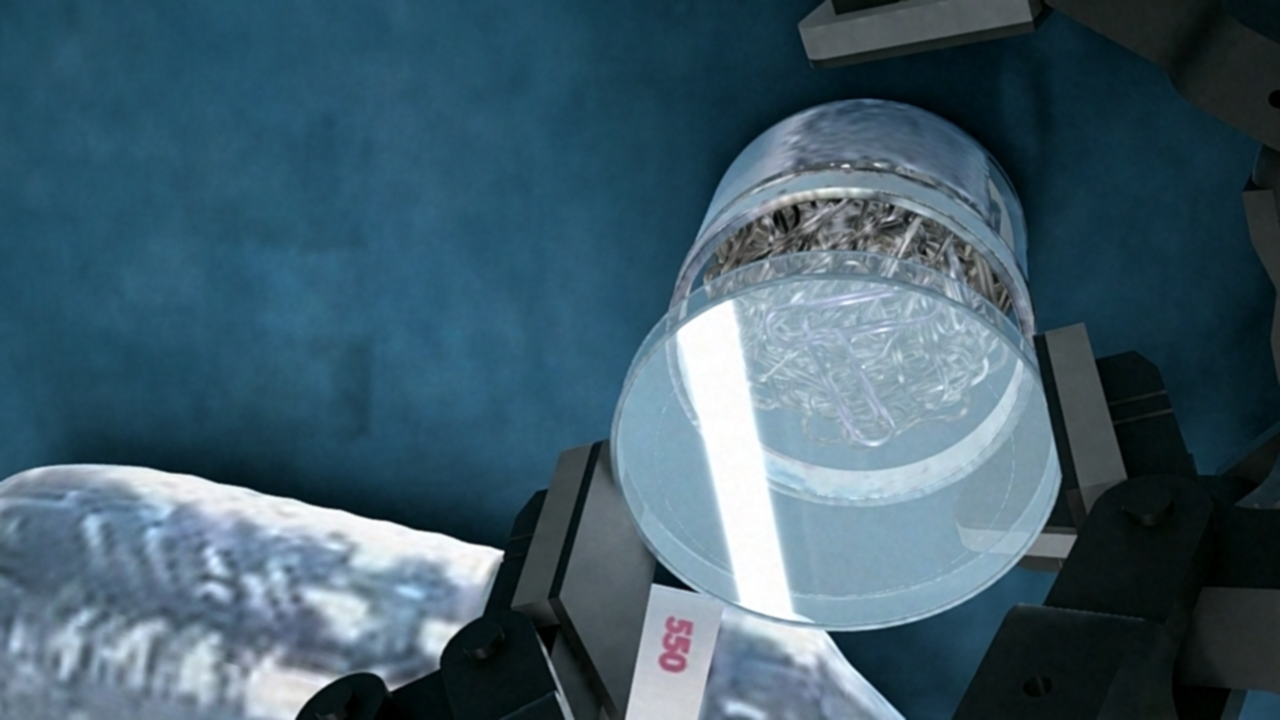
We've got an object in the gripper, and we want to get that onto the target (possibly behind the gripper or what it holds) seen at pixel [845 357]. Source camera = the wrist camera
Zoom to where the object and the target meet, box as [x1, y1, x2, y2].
[470, 90, 1100, 720]
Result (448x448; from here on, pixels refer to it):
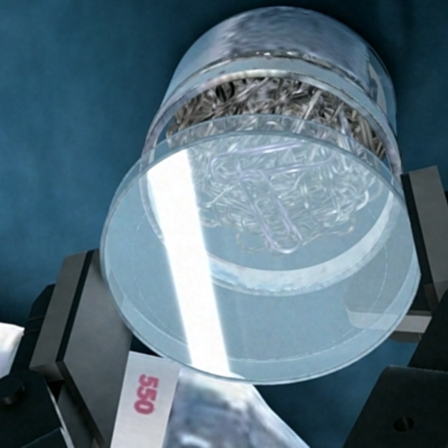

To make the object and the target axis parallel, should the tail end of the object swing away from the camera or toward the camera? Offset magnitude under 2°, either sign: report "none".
toward

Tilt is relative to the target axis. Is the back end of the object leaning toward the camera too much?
No

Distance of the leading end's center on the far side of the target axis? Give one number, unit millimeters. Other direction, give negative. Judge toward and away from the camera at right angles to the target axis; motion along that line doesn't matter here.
0

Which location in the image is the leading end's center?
(257,247)

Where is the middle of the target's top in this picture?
(266,190)

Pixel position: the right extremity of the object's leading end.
(412,265)

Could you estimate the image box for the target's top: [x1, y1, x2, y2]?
[139, 68, 403, 296]

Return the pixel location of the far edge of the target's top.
(249,295)

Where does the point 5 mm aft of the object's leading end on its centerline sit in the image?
(257,262)

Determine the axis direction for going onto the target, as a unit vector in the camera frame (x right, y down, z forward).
[0.21, -0.49, 0.84]

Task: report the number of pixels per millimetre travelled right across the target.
4.6

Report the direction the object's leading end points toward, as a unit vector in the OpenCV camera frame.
[0.12, -0.55, 0.83]

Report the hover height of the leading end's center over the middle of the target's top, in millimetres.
23 mm

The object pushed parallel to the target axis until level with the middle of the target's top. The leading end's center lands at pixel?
(266,190)
